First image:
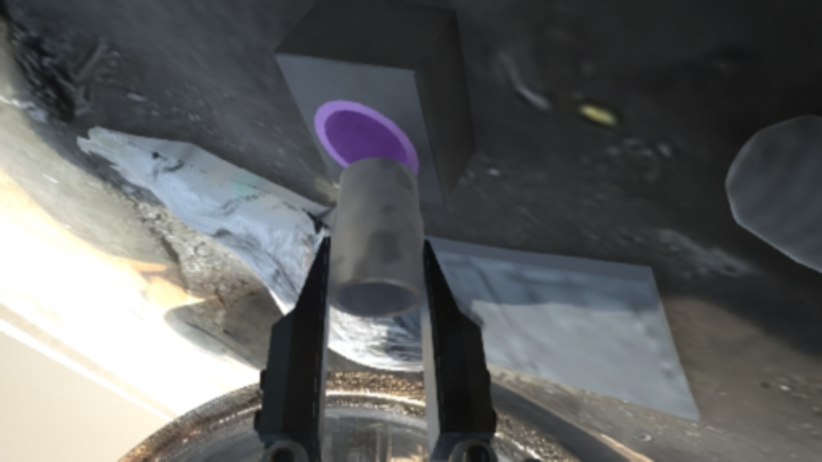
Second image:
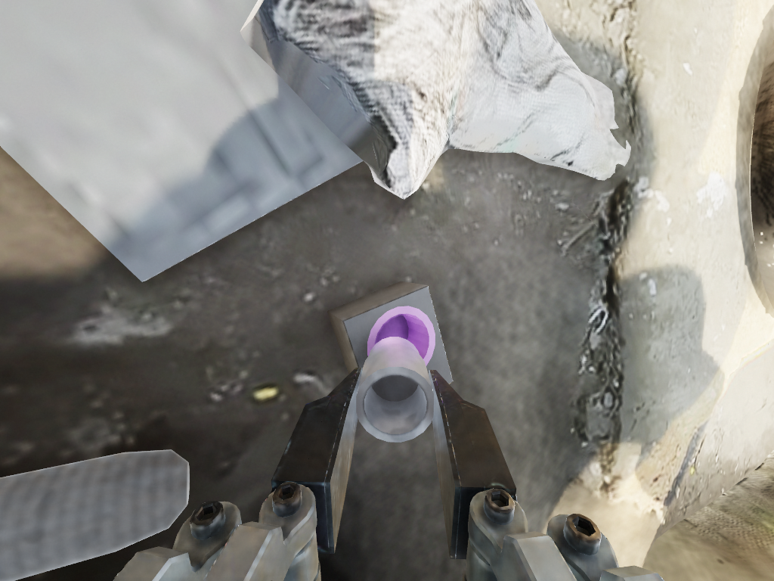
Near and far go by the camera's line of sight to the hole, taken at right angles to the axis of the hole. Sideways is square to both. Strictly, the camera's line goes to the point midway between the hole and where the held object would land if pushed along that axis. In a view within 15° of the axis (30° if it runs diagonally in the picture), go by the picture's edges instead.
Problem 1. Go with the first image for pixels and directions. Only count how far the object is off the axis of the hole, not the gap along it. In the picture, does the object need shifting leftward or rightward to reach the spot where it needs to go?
It needs shifting leftward.

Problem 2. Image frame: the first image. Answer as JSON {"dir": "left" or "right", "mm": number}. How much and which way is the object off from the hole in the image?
{"dir": "right", "mm": 9.5}

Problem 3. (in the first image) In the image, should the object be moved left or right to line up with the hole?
Left

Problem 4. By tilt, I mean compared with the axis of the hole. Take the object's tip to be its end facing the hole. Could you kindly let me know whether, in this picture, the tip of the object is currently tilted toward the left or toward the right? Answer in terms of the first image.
The tip is tilted toward the left.

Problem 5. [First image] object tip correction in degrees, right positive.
23

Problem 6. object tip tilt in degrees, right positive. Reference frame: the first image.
-23

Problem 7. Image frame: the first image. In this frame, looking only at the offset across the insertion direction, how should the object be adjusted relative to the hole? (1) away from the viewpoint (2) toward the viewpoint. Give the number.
1

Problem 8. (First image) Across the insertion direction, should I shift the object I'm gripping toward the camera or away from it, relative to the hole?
I should shift it away from the camera.
